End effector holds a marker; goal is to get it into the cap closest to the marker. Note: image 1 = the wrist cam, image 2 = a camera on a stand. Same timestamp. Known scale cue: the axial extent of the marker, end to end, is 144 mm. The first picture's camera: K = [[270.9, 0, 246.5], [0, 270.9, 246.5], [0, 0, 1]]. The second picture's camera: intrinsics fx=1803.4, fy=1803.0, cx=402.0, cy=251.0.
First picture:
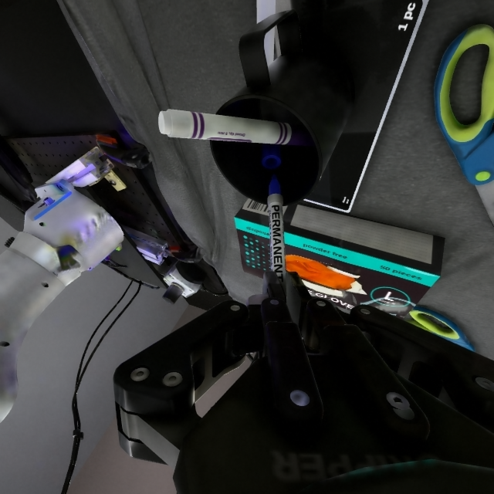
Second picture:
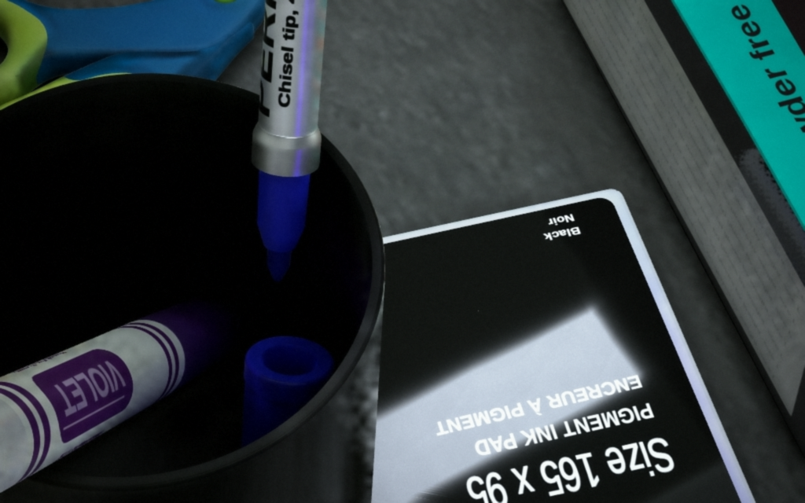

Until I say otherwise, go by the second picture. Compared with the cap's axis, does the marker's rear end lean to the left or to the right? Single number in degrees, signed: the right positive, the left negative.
-1

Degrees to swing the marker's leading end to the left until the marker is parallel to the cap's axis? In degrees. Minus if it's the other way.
1

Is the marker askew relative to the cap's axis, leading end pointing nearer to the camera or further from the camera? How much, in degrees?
nearer, 1°

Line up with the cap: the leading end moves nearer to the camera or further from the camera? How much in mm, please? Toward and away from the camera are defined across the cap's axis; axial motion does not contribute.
nearer, 1 mm

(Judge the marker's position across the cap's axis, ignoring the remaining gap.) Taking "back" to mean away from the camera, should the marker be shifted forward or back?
forward
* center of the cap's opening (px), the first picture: [271, 162]
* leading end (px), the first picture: [274, 174]
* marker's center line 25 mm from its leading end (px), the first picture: [275, 200]
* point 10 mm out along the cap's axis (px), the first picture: [271, 171]
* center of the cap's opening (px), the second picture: [290, 359]
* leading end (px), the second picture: [277, 279]
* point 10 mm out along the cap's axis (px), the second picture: [294, 311]
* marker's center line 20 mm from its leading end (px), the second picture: [284, 177]
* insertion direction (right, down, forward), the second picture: [-0.10, 0.87, 0.49]
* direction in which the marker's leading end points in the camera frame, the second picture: [-0.09, 0.87, 0.48]
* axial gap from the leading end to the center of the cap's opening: 16 mm
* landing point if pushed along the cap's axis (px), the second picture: [271, 354]
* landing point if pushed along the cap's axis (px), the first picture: [273, 159]

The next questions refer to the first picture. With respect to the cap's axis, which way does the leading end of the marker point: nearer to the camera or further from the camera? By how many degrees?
0°

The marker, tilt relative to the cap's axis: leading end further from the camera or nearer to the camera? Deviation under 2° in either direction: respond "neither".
neither
